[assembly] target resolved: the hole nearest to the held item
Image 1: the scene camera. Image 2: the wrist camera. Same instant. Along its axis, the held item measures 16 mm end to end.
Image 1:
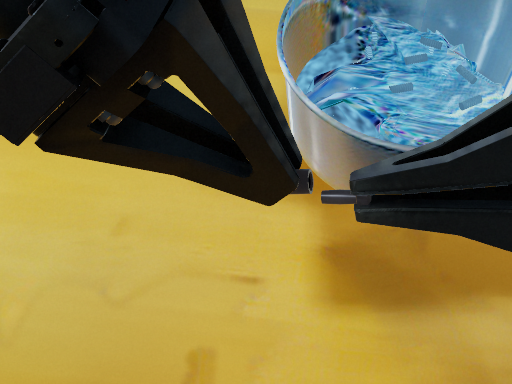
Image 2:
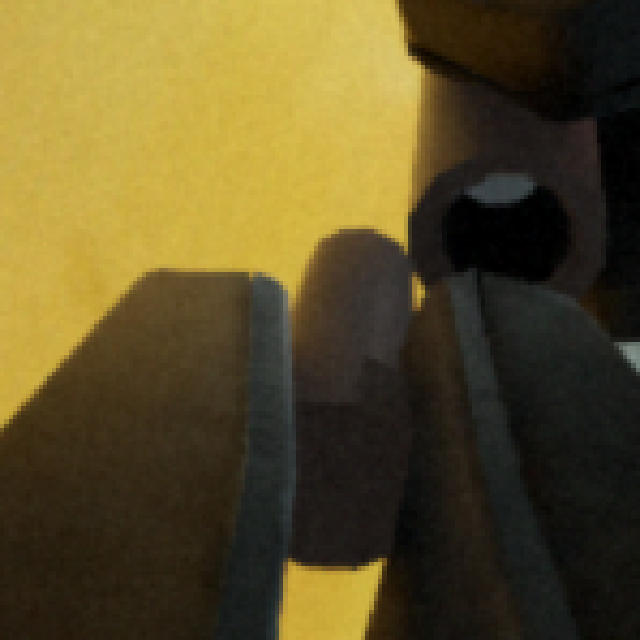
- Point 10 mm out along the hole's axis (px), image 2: (505, 367)
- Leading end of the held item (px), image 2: (359, 278)

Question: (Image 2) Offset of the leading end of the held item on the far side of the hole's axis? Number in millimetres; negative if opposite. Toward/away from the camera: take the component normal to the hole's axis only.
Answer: +0.3
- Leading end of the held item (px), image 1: (322, 197)

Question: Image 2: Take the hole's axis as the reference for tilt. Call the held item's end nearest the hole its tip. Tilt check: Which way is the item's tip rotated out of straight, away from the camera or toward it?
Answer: The tip is rotated 4° away from the camera.
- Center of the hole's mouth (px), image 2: (505, 242)
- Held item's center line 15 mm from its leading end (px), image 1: (366, 196)
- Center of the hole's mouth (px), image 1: (310, 181)
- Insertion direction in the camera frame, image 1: [-0.96, 0.03, 0.29]
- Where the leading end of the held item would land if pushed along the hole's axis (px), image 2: (365, 238)
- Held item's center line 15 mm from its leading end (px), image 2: (331, 471)

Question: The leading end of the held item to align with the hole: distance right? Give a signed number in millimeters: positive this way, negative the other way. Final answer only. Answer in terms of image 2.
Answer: +5.9

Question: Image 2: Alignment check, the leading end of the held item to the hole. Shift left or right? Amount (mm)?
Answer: Right, 5.9 mm
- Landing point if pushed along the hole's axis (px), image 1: (312, 197)
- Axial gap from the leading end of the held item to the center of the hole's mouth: 3.5 mm

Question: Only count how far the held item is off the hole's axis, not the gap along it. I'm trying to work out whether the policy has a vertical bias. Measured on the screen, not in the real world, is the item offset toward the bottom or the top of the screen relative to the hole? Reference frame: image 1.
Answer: Bottom

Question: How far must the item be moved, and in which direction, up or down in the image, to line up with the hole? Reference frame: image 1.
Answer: 5.4 mm up
